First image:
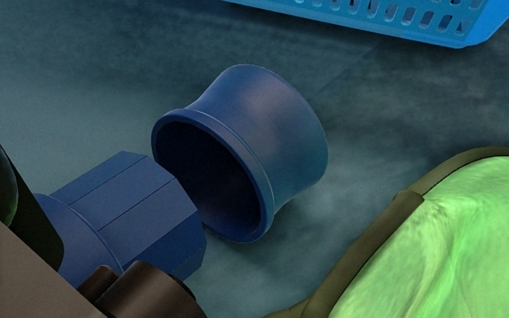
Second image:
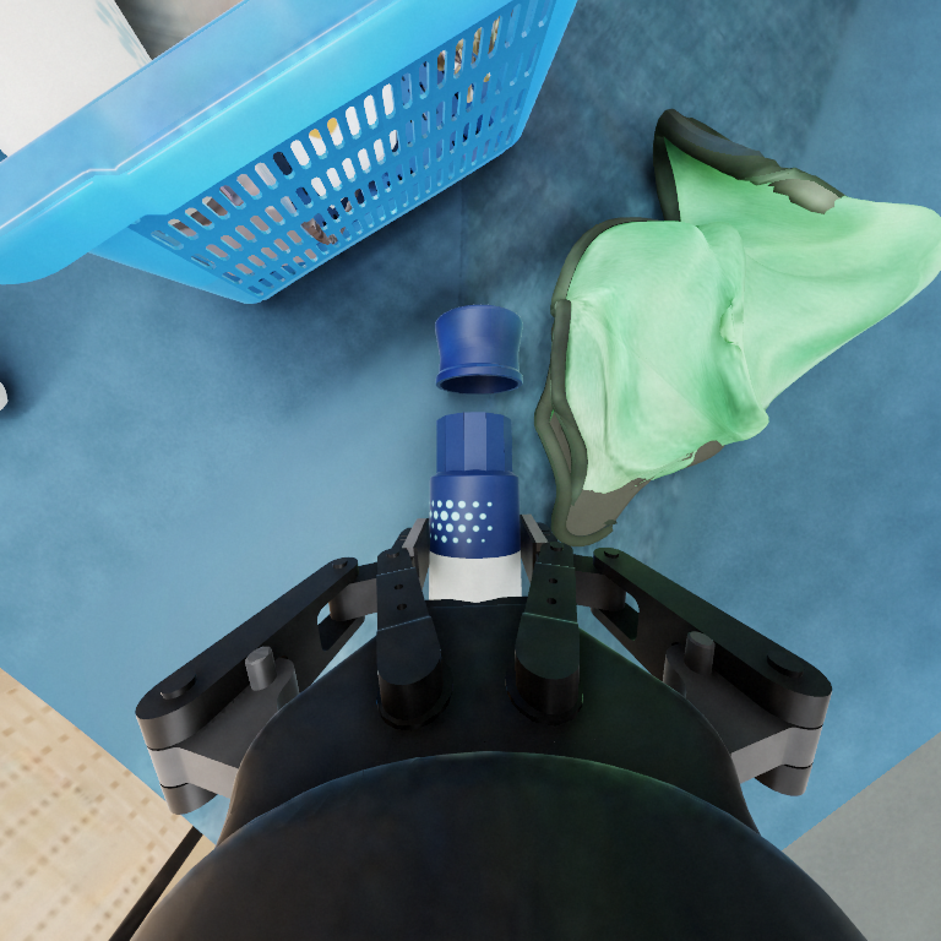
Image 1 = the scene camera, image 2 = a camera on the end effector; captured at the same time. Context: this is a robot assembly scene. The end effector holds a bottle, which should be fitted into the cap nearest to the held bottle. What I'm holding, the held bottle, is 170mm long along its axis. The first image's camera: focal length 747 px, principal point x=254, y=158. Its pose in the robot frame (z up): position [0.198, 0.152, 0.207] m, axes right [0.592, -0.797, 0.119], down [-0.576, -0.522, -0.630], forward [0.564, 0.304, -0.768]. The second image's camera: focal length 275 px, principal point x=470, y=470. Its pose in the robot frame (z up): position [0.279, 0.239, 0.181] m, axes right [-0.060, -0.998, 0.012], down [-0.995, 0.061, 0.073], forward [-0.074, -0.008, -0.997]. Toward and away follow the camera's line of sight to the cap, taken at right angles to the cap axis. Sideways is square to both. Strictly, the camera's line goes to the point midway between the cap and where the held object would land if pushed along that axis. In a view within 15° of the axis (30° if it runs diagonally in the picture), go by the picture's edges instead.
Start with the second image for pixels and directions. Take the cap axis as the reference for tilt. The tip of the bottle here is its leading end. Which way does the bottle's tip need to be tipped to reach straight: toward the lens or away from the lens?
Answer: Toward the lens, by 8°.
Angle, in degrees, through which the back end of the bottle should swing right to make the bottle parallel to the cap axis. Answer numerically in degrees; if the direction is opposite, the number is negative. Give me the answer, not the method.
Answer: 0
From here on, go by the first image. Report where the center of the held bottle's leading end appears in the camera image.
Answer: x=153, y=214
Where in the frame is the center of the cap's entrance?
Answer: x=206, y=181
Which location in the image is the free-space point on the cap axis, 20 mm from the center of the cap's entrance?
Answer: x=160, y=220
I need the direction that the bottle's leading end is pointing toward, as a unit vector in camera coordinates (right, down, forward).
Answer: [0.61, -0.45, 0.65]
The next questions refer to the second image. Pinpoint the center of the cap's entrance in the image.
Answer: x=479, y=385
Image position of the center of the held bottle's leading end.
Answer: x=473, y=422
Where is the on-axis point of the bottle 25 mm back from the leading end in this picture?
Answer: x=474, y=466
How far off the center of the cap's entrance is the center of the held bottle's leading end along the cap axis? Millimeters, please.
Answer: 20.0 mm
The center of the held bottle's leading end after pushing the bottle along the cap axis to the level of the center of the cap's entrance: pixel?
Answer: x=473, y=385
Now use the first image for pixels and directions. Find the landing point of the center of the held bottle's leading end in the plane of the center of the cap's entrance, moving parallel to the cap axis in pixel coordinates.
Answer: x=198, y=175
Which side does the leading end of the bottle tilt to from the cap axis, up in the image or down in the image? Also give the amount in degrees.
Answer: 4° down
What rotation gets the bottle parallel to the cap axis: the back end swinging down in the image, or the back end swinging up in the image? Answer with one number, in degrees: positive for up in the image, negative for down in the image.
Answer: -4
